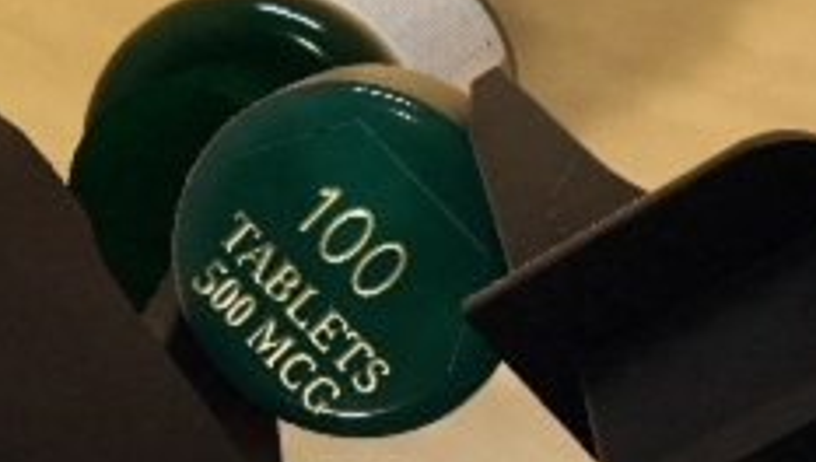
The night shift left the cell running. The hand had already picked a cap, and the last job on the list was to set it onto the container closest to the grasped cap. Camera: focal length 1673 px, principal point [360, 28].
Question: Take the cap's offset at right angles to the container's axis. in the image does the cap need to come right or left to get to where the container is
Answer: left
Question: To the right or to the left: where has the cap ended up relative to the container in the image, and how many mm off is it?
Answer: To the right, 27 mm
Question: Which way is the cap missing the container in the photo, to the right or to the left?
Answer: It's missing it to the right.
